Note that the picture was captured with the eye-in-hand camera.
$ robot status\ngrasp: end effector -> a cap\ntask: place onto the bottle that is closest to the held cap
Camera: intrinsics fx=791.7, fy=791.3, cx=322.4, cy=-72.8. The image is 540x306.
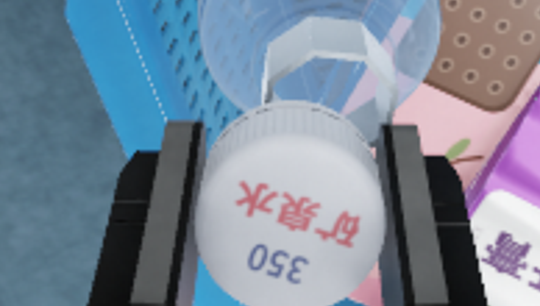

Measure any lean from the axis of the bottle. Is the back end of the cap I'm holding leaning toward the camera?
Yes.
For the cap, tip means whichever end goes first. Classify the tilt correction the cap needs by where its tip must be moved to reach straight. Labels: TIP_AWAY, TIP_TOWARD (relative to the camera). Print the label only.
TIP_TOWARD
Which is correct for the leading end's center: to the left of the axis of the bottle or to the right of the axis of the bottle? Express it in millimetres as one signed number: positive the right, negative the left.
-8.3
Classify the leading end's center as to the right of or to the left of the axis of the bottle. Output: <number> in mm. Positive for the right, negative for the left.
-8.3
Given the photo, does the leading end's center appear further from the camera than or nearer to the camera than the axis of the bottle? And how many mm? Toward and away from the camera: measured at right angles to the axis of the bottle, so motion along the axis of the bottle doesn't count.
9.9 mm further
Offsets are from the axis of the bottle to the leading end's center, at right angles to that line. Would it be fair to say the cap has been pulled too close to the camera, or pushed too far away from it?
pushed
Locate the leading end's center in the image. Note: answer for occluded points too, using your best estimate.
[290, 183]
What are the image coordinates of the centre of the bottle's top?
[329, 109]
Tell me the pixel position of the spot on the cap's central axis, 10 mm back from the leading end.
[290, 209]
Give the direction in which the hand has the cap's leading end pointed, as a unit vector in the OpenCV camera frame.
[-0.04, -0.12, 0.99]
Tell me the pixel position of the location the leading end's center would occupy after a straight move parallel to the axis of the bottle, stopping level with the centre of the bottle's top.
[290, 153]
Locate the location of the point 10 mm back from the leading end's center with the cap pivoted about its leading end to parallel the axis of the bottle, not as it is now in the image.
[291, 222]
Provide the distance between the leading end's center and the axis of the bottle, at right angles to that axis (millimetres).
12.9
